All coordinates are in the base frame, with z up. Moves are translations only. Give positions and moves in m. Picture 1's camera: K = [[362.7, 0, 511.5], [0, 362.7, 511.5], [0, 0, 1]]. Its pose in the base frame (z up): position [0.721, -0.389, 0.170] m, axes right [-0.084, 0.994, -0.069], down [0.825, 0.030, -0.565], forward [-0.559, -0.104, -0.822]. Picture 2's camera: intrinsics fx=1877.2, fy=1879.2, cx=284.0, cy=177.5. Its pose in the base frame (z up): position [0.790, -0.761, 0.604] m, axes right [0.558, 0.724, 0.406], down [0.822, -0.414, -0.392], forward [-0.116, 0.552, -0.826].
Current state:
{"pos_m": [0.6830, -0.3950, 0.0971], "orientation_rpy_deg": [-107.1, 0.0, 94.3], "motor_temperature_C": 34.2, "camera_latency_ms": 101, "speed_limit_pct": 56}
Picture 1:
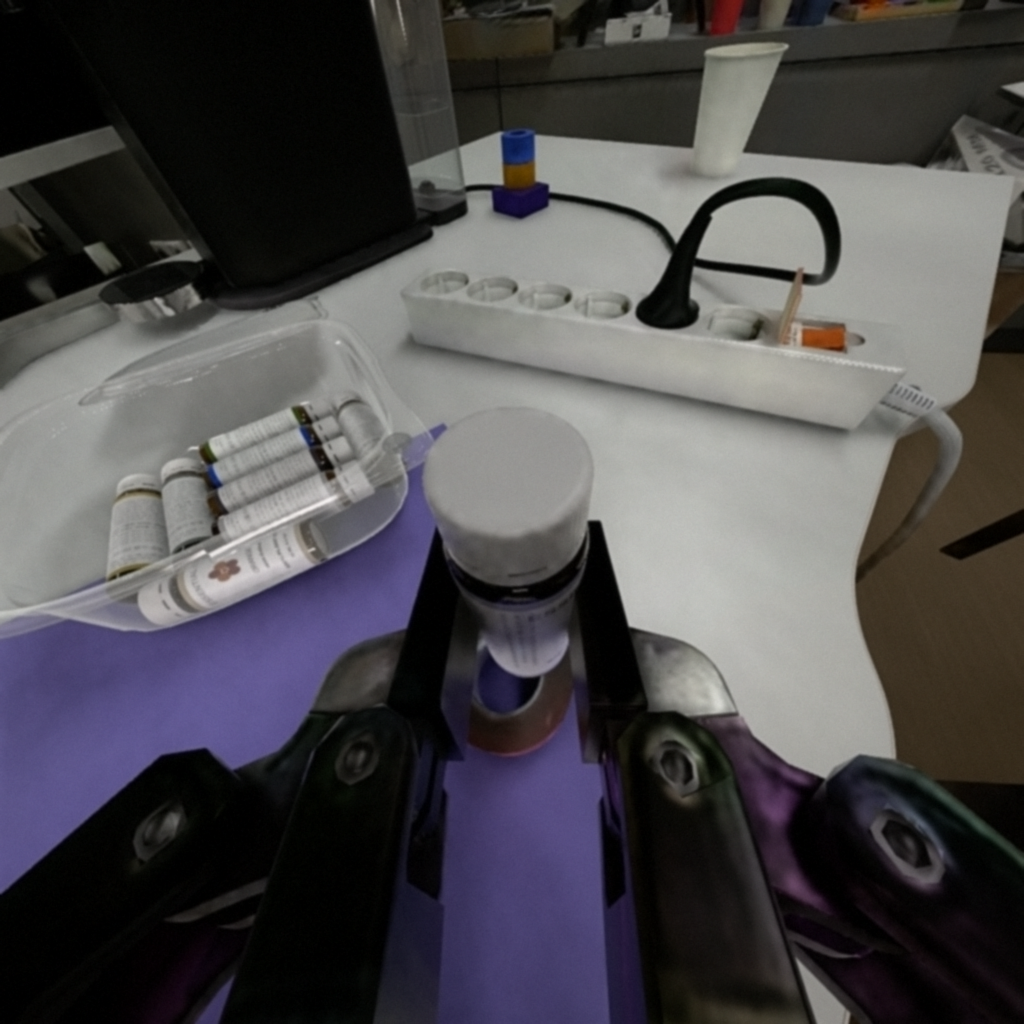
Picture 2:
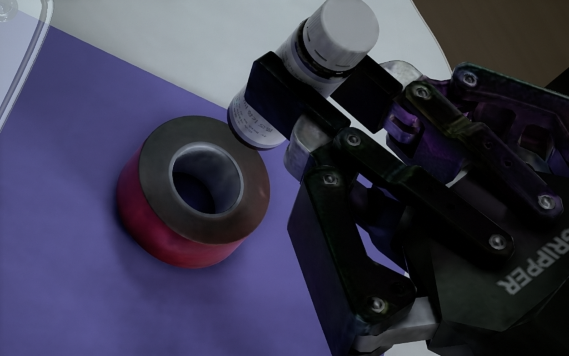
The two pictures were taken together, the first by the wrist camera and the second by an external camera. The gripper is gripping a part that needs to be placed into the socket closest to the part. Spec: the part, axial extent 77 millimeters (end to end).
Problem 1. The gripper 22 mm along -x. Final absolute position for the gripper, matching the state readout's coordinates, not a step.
[0.6610, -0.3950, 0.0971]
